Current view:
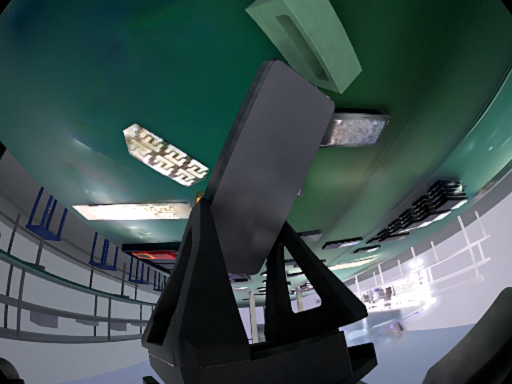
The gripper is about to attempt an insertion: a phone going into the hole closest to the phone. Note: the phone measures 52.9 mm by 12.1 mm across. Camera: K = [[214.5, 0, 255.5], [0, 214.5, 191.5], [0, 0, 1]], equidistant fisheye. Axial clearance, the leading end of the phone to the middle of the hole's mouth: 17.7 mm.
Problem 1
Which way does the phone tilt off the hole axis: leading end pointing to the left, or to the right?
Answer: left
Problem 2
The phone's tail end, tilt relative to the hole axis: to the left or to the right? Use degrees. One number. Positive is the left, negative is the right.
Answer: -17
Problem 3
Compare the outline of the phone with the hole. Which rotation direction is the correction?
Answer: Clockwise
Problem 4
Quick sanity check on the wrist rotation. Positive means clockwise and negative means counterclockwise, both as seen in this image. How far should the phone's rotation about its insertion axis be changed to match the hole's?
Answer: 9°
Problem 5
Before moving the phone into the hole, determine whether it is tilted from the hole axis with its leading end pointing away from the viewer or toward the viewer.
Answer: away
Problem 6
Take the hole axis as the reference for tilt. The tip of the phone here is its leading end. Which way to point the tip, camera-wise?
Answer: Toward the camera.
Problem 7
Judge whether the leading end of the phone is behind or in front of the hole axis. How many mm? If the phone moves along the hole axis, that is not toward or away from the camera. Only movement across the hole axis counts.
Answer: in front, 3 mm
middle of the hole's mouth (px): (304, 49)
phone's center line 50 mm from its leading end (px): (270, 158)
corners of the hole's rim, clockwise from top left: (274, 16), (287, 14), (330, 82), (317, 78)
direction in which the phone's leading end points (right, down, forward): [0.40, -0.90, -0.16]
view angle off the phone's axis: 67 deg
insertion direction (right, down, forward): [0.65, -0.75, -0.14]
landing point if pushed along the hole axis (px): (322, 62)
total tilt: 17 deg
